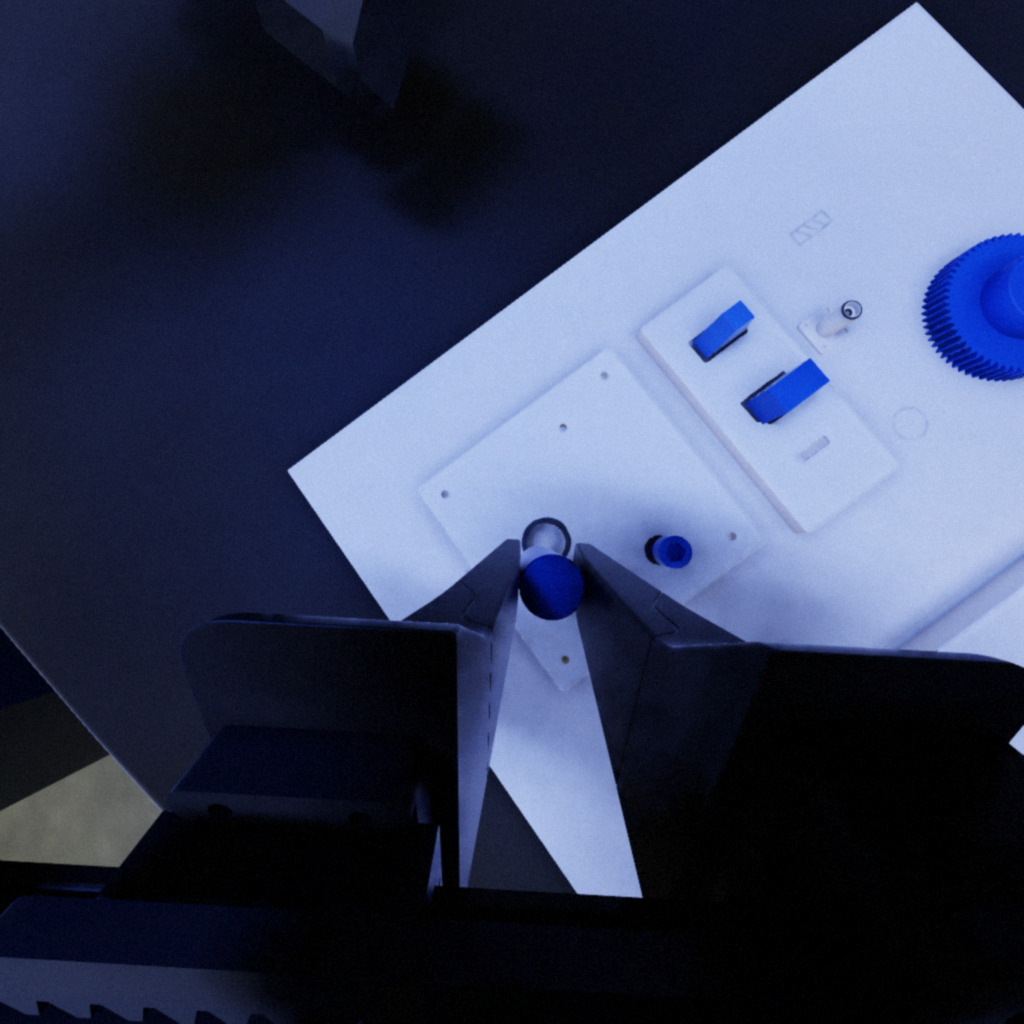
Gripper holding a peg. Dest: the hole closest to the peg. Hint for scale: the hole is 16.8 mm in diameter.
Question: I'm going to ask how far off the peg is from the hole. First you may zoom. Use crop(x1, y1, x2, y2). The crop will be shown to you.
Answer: crop(490, 520, 610, 640)
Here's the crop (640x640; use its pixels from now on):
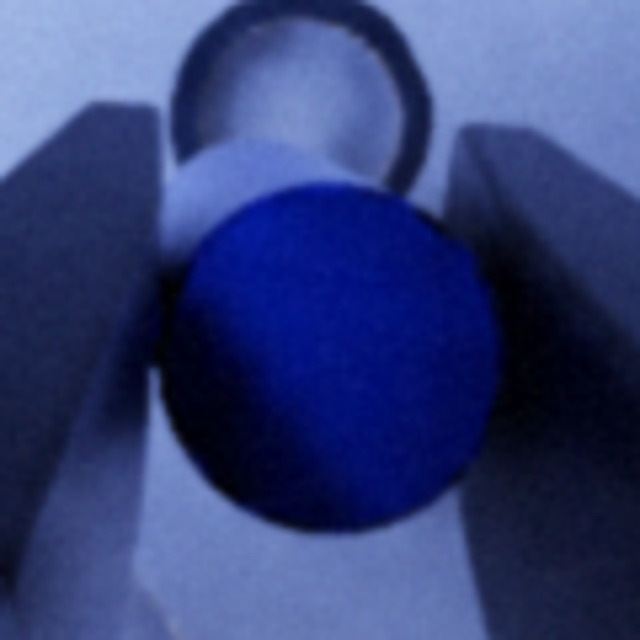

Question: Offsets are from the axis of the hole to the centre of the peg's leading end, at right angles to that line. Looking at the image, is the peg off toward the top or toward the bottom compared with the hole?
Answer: It's off toward the bottom of the image.

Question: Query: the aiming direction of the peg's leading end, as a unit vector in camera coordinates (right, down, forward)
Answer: [0.00, 0.05, 1.00]

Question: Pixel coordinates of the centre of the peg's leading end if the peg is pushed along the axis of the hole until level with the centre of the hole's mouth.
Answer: [252, 227]

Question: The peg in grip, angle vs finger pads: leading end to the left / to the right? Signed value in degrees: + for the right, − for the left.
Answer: 0

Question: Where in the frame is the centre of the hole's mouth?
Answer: [299, 120]

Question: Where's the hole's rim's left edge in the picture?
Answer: [196, 120]

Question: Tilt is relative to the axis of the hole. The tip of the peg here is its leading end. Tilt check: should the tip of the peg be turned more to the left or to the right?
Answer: right

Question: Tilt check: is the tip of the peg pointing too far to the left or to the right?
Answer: left

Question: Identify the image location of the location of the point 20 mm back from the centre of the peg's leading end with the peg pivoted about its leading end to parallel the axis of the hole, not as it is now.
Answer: [262, 278]

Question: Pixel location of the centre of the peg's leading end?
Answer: [256, 252]

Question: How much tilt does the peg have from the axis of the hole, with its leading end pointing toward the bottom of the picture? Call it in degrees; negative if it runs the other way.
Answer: -1

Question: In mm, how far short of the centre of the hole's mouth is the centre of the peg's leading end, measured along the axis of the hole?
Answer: Unclear when looking along the axis: roughly 14 to 32 mm. A look from the side would help.
